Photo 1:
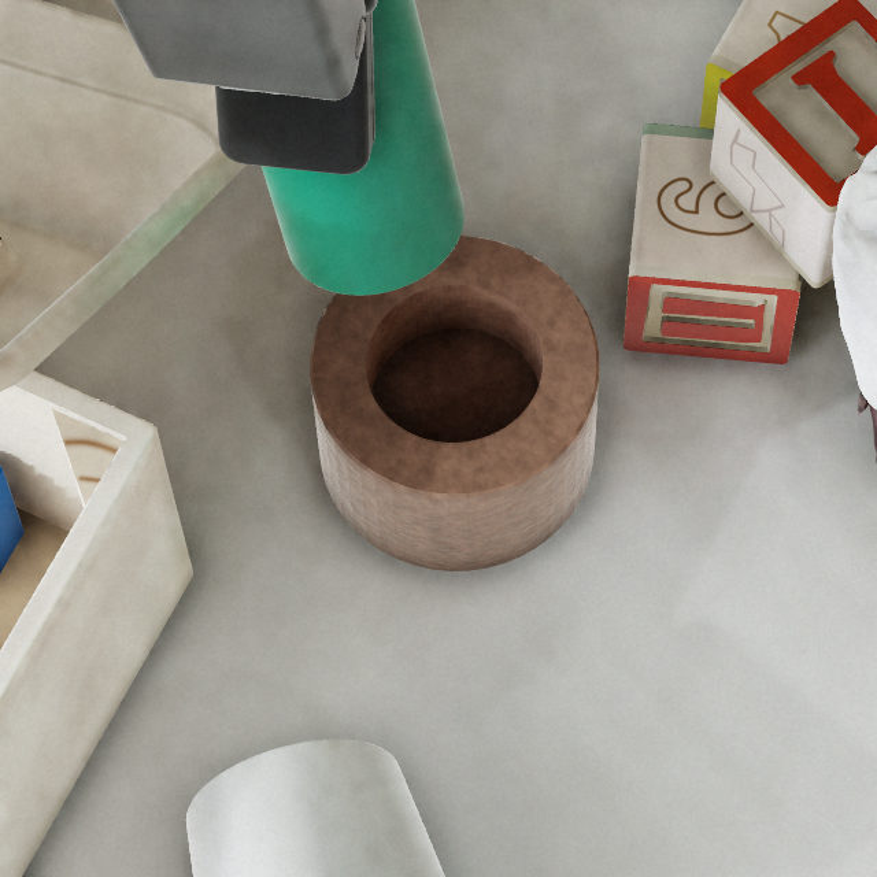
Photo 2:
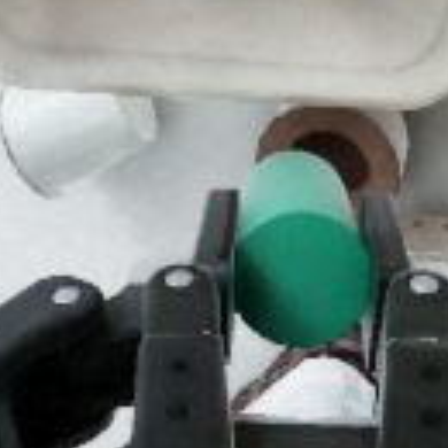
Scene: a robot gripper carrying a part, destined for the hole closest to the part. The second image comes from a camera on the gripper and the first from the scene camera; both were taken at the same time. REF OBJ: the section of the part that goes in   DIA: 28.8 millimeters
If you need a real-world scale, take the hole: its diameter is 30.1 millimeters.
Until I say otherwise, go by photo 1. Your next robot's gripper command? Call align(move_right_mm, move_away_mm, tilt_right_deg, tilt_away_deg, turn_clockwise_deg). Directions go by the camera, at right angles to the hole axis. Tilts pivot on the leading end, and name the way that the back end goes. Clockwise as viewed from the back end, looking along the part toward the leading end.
align(11.6, -1.5, 9, -15, 0)
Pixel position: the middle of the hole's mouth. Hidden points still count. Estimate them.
[454, 362]
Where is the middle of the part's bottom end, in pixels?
[375, 227]
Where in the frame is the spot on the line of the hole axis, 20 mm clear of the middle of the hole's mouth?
[452, 311]
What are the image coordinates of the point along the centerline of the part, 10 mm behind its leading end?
[363, 185]
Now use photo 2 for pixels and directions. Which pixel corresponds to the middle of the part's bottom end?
[293, 202]
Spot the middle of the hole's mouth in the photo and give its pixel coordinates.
[325, 173]
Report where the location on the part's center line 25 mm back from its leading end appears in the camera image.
[295, 228]
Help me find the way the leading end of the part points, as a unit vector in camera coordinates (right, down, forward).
[0.11, -0.28, 0.96]
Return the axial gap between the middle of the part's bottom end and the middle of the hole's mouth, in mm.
48.8
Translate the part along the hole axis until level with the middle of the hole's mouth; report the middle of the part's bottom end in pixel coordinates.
[324, 140]
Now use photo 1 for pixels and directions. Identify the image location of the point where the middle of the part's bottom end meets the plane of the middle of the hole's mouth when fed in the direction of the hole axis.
[385, 358]
